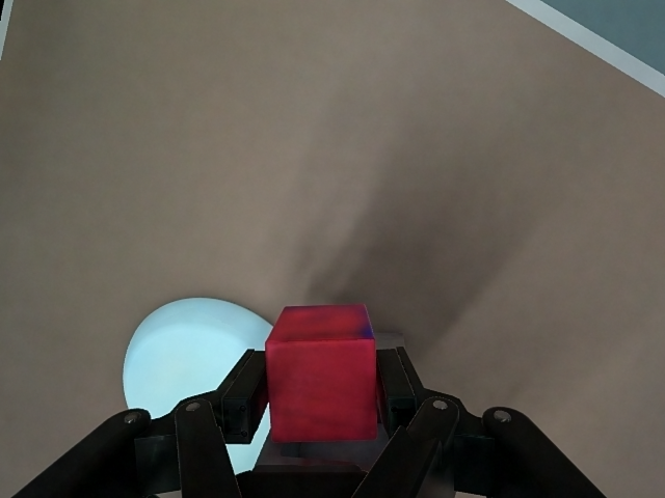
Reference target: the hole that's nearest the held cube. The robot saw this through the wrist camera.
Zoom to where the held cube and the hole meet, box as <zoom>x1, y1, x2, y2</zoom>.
<zoom>150, 208, 440, 498</zoom>
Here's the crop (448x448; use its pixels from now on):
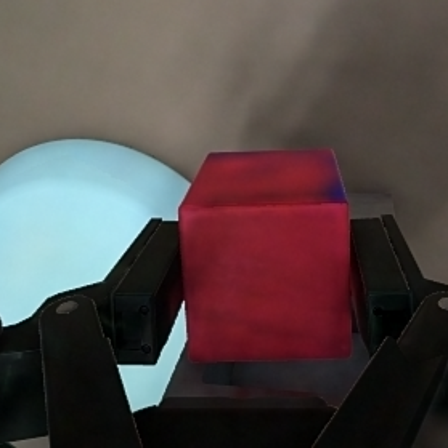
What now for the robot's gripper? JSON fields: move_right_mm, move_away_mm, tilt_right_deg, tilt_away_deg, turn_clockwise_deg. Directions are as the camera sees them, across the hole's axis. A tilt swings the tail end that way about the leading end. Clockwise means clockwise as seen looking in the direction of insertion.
{"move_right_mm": 7.8, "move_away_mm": -0.8, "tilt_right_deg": -1, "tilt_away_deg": -5, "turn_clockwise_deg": 7}
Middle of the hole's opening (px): (296, 321)
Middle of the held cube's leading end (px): (273, 309)
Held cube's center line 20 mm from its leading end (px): (270, 255)
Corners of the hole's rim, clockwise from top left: (240, 268), (370, 274), (376, 397), (199, 383)
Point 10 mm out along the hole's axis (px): (294, 296)
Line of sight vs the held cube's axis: 55°
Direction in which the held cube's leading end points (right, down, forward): [0.04, 0.99, 0.13]
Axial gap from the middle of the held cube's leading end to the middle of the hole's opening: 5 mm
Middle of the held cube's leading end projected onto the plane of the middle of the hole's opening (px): (274, 321)
